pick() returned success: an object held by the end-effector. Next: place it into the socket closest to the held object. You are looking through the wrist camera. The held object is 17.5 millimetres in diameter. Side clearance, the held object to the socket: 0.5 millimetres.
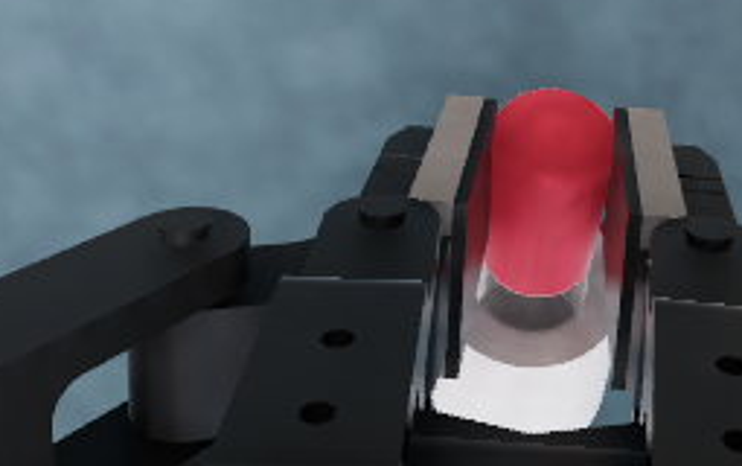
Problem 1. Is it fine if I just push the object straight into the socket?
Yes. It's lined up and straight, so push it straight in.
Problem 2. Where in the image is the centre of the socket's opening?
(530, 280)
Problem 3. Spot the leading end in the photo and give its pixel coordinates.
(536, 251)
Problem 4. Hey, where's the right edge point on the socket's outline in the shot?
(587, 288)
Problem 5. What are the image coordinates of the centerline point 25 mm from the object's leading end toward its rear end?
(552, 149)
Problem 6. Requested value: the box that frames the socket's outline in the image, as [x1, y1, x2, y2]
[473, 232, 586, 331]
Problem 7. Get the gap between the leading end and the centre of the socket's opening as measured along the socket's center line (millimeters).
8.3 mm
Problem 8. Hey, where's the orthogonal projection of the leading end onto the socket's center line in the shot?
(534, 250)
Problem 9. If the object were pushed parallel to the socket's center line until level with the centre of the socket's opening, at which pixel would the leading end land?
(532, 281)
